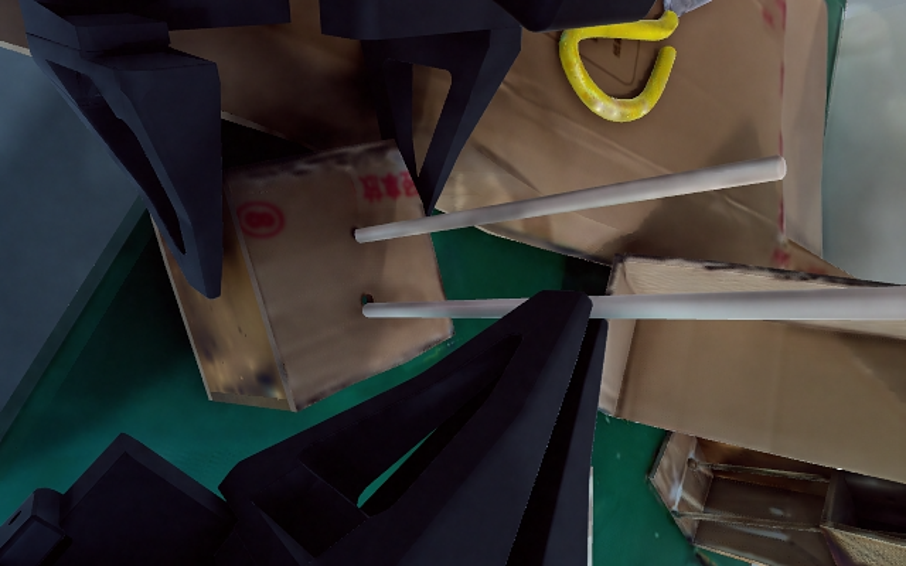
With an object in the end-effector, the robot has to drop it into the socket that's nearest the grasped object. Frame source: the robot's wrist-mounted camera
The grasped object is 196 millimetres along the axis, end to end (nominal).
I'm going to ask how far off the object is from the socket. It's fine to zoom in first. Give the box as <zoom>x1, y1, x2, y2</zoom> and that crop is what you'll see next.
<zoom>310, 220, 460, 370</zoom>
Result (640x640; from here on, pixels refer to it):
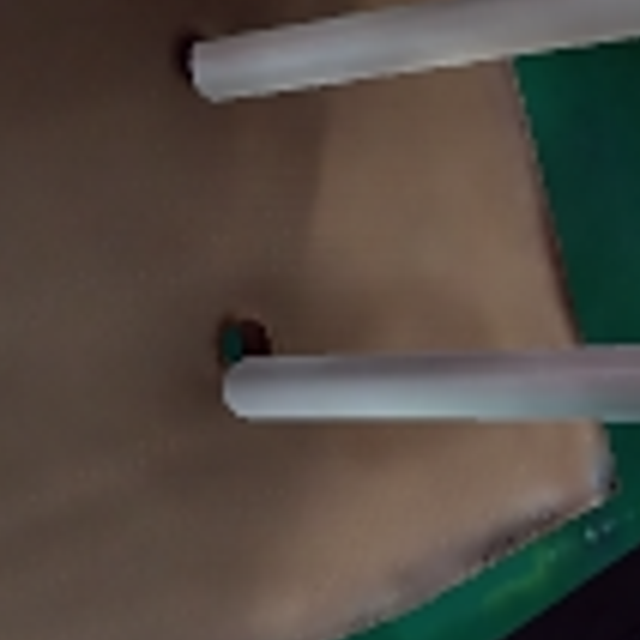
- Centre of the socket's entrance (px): [247, 346]
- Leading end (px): [245, 387]
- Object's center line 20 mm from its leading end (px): [368, 386]
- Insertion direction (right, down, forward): [-0.66, 0.04, 0.75]
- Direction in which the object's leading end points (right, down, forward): [-0.57, 0.04, 0.82]
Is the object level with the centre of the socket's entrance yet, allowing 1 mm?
Yes
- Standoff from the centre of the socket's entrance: 1 mm
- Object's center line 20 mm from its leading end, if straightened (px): [396, 385]
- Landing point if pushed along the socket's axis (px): [239, 387]
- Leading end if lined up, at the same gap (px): [252, 346]
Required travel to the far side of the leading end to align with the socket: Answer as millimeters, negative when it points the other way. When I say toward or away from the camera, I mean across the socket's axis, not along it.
1
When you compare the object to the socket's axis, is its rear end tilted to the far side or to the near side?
Near side
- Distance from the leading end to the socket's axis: 3 mm
